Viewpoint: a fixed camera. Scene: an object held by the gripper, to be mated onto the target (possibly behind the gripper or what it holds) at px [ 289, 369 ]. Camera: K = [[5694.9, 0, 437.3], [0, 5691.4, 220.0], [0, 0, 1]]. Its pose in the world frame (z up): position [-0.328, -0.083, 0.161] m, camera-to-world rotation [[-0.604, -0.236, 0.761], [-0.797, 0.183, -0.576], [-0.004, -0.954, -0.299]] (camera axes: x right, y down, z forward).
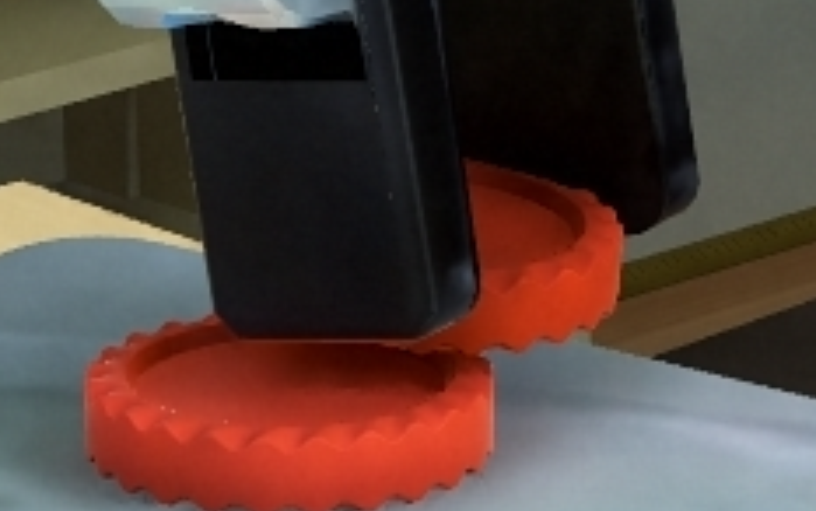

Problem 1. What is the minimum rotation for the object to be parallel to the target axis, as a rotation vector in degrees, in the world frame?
[-2, 4, 0]

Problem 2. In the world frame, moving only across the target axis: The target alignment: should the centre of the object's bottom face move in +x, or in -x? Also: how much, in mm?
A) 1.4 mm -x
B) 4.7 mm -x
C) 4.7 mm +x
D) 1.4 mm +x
B

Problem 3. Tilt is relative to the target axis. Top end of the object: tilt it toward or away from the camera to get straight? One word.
away

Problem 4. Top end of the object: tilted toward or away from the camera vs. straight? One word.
toward

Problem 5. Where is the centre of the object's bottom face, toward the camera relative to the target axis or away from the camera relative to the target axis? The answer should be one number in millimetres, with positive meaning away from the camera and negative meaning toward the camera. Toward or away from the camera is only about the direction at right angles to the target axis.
13.4

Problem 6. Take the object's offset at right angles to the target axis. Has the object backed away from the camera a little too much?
Yes

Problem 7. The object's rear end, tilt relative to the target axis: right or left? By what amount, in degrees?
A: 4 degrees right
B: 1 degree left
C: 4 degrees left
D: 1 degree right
A

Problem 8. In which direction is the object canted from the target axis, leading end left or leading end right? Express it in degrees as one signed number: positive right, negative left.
-4

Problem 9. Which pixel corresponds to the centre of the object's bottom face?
(419, 287)

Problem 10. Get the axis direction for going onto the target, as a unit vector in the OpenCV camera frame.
[0.00, 0.95, 0.30]

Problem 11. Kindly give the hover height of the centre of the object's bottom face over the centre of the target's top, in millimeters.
2.3 mm

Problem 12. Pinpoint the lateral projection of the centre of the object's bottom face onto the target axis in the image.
(289, 341)

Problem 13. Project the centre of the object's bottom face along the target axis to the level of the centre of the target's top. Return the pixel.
(419, 313)
